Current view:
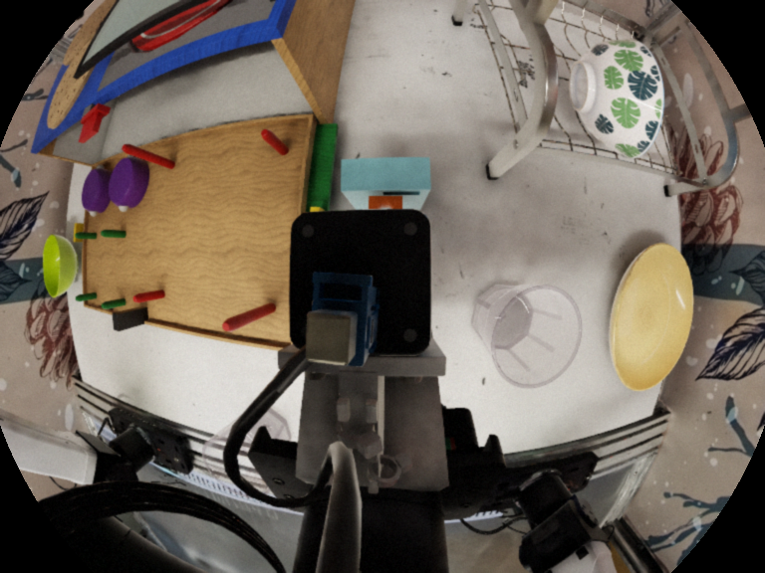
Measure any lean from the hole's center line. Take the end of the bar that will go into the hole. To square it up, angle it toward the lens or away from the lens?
Toward the lens
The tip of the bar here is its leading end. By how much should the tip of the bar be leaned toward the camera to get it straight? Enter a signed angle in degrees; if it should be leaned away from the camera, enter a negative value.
6°
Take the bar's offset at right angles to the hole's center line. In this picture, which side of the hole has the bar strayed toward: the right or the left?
It has strayed toward the left.
